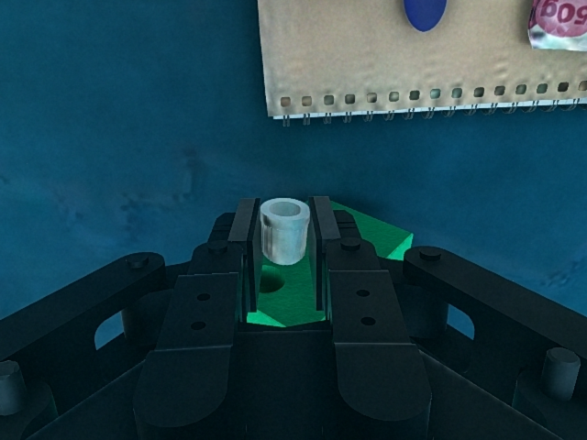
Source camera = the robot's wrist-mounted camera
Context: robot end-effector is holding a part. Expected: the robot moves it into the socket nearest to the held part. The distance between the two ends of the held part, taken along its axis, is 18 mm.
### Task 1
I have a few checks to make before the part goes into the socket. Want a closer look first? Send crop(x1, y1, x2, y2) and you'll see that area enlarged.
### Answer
crop(190, 170, 390, 370)
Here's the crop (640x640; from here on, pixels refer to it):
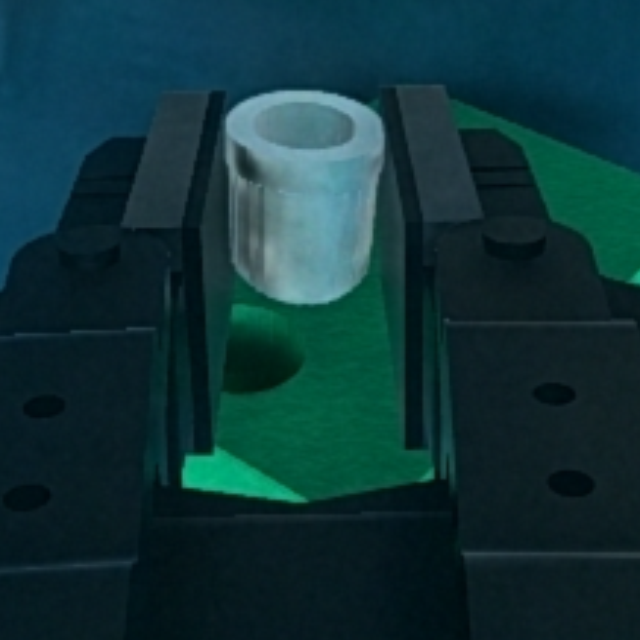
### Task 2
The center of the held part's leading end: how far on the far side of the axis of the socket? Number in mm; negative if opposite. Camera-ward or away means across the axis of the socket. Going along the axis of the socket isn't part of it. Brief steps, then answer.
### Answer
Leading end at [300, 274], socket at [236, 347]
Gap along the axis ≈ 17.3 mm
Pushed straight in, it lands at [296, 399]
Its miss has a component of 50.4 px closer to the camera
Scale that way ≈ 5.75 px/mm
Offset = 50.4 / 5.75 = 8.8 mm
So: -8.8
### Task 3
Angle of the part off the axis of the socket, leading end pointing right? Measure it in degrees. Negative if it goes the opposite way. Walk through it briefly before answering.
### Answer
Leading end at [300, 274]
10 mm back along its center line: [304, 192]
If it were straight, that would be at [303, 196]
The difference has a component of 1.2 px right
At about 9.82 px/mm, that's 1.2 / 9.82 = 0.1 mm
Its tail end leans asin(0.1 / 10) = 1° that way, so its leading end points left
So: -1
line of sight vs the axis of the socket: 50°
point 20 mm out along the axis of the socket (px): [238, 205]
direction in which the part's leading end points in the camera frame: [-0.05, 0.88, 0.48]
